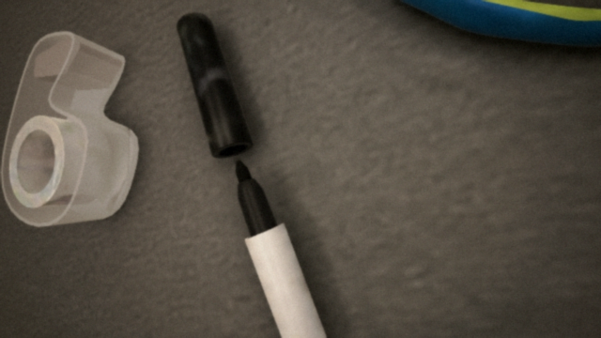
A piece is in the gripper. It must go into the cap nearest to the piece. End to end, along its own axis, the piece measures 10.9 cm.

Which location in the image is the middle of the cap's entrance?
(233, 150)
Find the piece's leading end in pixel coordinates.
(238, 161)
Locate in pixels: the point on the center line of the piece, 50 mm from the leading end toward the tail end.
(299, 320)
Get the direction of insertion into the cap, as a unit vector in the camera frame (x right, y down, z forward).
[-0.33, -0.93, 0.15]
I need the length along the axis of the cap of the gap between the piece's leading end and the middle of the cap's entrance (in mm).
6.2 mm
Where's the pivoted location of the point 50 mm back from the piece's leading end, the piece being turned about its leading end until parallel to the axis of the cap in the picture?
(290, 325)
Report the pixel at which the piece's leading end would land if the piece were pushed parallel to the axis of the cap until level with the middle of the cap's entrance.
(232, 142)
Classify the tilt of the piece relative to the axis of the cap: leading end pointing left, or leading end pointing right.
Left
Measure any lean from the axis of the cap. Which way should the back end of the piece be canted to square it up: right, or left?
It should be canted left.
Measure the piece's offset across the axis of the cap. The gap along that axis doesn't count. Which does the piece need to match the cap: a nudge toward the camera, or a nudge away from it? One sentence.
It needs a nudge away from the camera.
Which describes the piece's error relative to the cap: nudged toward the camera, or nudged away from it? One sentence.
It's nudged toward the camera.
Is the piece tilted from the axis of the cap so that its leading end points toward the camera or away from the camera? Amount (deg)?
0°
